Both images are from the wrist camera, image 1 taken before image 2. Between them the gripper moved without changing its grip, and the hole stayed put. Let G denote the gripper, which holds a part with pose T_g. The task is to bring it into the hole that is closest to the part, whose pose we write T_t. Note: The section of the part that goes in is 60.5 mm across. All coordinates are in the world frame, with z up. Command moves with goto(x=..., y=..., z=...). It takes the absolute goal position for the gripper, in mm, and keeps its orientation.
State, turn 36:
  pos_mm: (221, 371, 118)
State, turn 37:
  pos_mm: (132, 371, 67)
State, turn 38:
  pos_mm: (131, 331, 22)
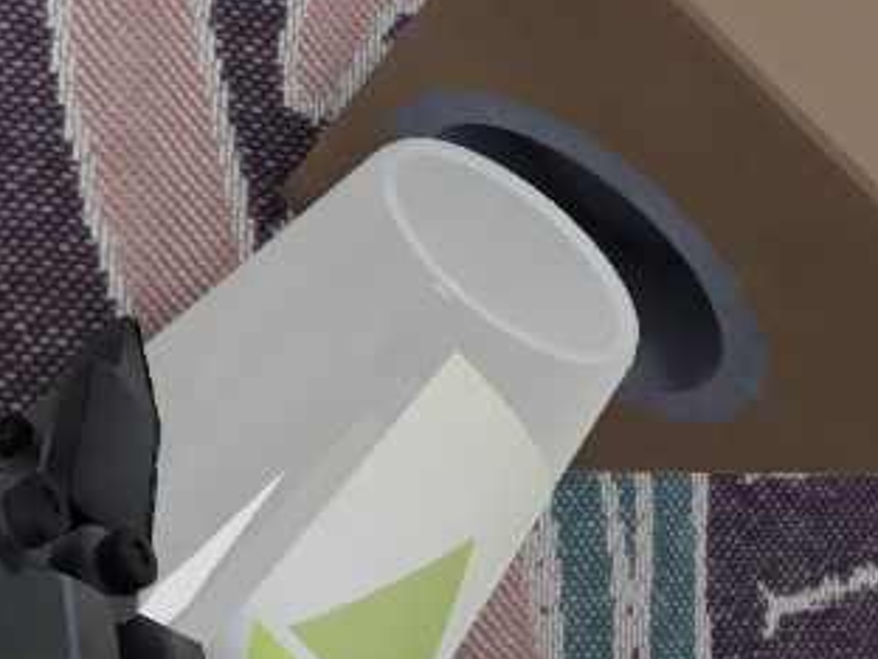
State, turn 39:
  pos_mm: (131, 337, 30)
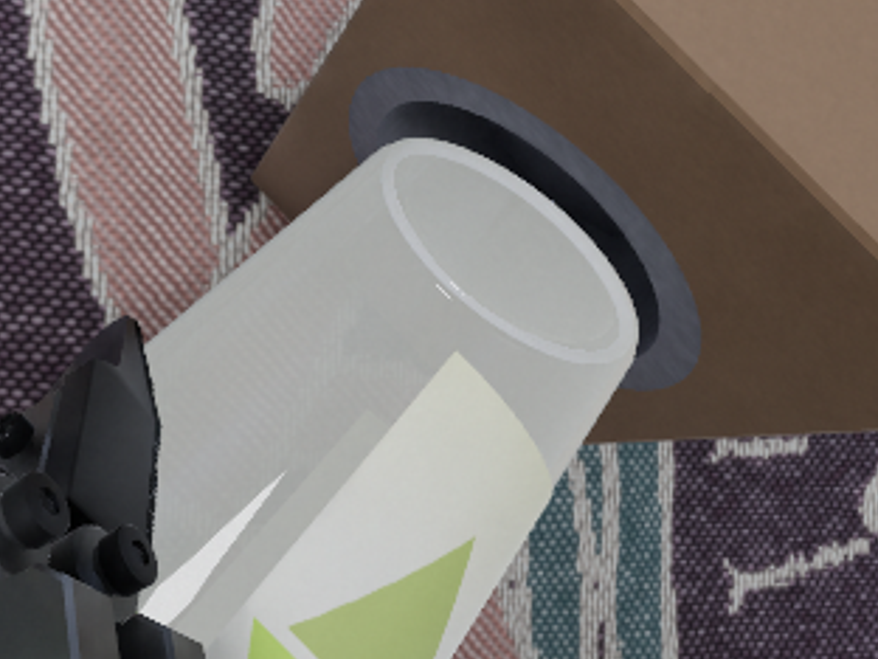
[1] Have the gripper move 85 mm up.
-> goto(x=131, y=337, z=115)

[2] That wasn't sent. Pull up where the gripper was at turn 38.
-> (131, 331, 22)
